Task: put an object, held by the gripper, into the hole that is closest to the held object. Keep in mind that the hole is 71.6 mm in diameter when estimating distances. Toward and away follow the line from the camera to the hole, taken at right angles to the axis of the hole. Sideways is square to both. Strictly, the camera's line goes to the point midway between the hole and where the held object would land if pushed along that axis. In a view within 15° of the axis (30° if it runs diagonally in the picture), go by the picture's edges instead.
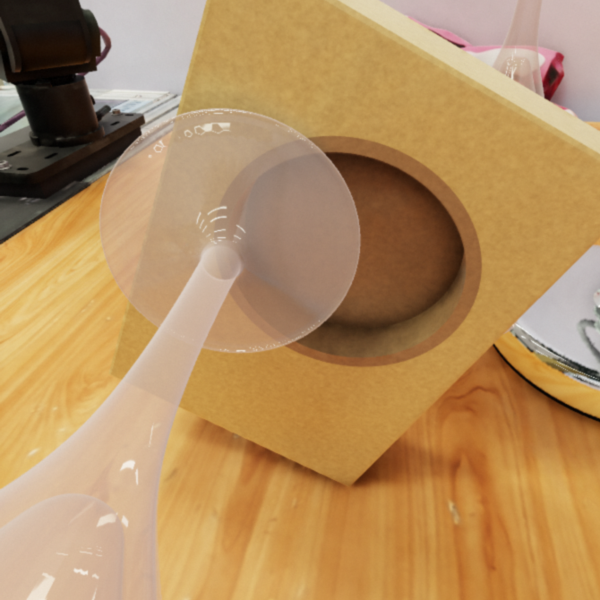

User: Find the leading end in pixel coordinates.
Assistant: [233, 241]
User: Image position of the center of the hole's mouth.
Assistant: [341, 268]
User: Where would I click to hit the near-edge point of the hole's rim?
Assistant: [404, 171]
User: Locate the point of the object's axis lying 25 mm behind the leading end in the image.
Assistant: [213, 278]
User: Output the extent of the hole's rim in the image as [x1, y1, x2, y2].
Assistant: [227, 152, 465, 357]
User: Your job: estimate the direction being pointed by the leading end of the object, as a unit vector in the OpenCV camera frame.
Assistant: [-0.03, -0.38, 0.92]
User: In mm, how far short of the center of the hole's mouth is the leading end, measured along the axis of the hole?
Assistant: 9.6 mm
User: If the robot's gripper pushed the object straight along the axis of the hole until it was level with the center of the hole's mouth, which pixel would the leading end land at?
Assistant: [245, 224]
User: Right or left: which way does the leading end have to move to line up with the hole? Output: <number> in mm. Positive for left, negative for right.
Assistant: -30.9
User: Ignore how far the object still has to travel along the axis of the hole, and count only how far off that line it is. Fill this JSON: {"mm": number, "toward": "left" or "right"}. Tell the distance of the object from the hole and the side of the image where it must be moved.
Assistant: {"mm": 30.9, "toward": "right"}
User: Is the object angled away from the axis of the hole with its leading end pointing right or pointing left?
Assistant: left
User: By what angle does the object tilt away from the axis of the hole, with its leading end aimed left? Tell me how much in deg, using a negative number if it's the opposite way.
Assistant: 6
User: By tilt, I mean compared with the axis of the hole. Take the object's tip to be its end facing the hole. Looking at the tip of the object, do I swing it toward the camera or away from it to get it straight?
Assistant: Toward
